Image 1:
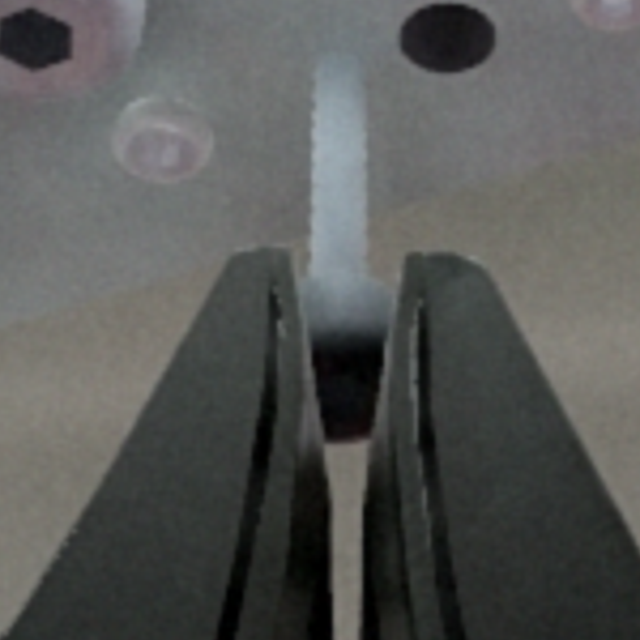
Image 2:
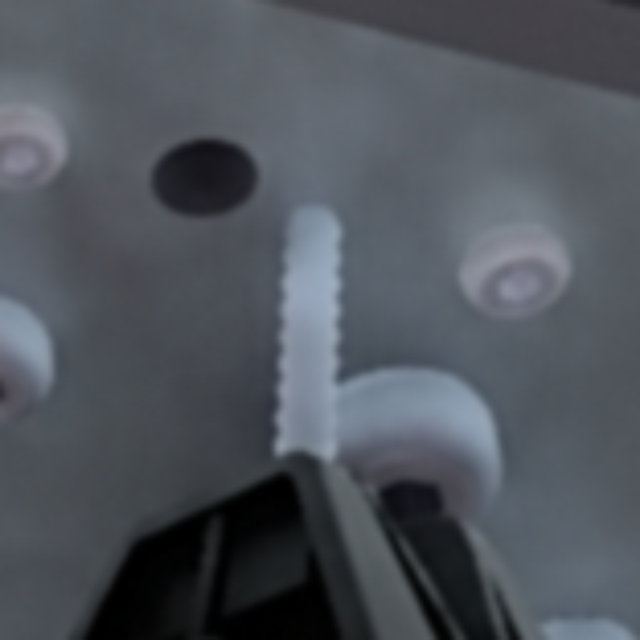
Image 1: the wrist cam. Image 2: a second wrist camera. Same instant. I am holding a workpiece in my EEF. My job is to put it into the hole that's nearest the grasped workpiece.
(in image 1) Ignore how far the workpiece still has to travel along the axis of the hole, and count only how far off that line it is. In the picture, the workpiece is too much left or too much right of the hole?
Too much left

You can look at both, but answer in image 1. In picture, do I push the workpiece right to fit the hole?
Yes

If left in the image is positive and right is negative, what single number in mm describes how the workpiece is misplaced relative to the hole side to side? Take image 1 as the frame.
+6.9 mm

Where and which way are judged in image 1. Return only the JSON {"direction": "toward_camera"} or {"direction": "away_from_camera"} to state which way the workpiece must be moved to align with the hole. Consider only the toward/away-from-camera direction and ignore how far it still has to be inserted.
{"direction": "toward_camera"}

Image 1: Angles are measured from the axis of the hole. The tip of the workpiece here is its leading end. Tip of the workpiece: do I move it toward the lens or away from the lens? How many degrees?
Toward the lens, 9°

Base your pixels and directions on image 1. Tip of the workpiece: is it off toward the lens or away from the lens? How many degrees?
Away from the lens, 9°

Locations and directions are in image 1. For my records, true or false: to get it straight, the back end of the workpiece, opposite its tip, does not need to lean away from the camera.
False
